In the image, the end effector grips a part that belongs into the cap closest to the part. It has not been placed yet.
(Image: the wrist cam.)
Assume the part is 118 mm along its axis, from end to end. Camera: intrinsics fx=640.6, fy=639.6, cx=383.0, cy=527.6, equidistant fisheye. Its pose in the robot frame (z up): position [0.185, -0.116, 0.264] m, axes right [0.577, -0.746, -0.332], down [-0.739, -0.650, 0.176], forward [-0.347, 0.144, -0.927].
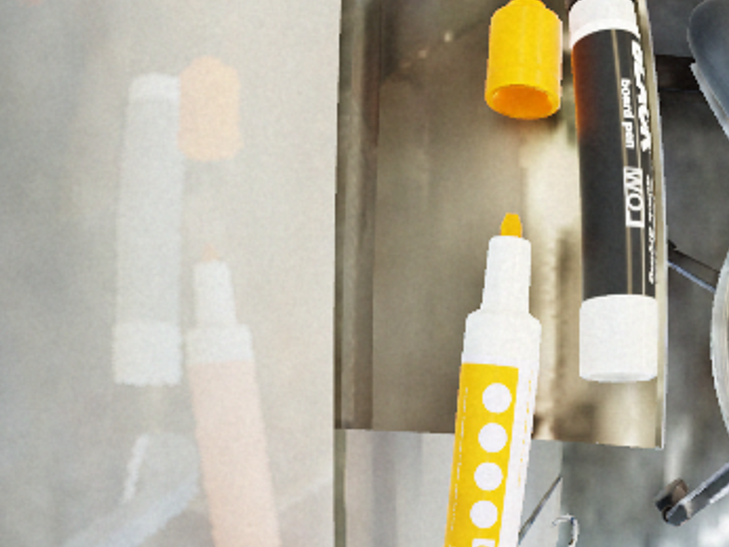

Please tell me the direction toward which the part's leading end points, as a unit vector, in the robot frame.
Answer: [0.84, 0.54, 0.01]
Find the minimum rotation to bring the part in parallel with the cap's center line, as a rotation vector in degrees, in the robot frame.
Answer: [-2, 4, 0]
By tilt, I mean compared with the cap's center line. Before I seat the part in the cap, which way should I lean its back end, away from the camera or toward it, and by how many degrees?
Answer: Toward the camera, by 4.2 degrees.
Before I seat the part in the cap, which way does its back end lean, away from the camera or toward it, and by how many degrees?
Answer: Away from the camera, by 4.2 degrees.
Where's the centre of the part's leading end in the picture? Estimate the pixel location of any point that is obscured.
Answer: [512, 214]
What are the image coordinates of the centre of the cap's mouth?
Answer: [522, 102]
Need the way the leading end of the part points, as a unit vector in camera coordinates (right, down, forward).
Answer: [0.08, -0.97, -0.23]
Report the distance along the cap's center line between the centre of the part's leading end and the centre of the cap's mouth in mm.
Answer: 31 mm
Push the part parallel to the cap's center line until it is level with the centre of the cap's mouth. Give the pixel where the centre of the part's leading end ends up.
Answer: [519, 101]
